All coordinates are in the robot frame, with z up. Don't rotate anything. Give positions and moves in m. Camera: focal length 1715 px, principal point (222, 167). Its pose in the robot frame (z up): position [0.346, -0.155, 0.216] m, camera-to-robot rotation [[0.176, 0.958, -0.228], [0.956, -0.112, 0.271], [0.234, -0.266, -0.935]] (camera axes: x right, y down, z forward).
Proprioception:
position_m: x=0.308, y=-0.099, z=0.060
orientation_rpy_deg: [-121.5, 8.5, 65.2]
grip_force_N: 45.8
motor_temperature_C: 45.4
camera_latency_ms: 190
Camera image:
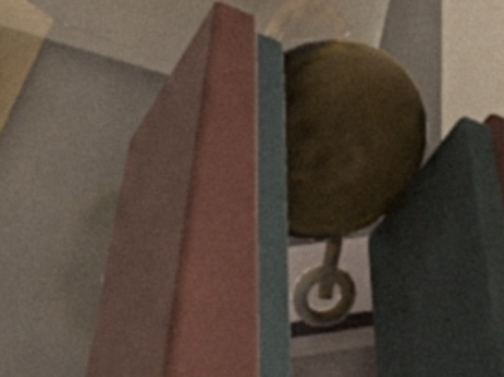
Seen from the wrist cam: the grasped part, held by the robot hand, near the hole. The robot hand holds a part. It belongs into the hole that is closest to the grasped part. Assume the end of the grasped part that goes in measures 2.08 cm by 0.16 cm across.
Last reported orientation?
[-121.5, 8.5, 65.2]

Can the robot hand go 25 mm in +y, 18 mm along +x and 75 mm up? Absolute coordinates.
x=0.326, y=-0.074, z=0.135
